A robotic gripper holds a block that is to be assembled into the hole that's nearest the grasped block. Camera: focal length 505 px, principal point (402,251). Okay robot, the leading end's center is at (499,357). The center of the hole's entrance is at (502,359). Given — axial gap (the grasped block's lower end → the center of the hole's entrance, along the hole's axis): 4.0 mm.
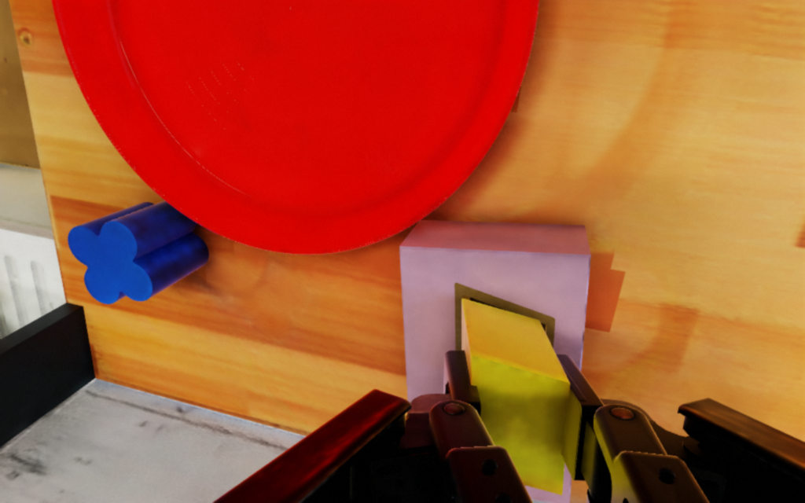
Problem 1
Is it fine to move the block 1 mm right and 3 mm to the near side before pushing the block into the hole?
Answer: Not yet. That move goes the wrong way. Swing the block's tail end 12° left and 4° to the far side, pivoting on its leading end. Shift the block 1 mm right and 3 mm to the far side. Then guide it straight in.
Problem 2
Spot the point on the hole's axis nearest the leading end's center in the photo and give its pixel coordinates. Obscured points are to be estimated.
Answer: (501,365)
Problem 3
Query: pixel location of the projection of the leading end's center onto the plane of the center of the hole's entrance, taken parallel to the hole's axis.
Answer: (500,351)
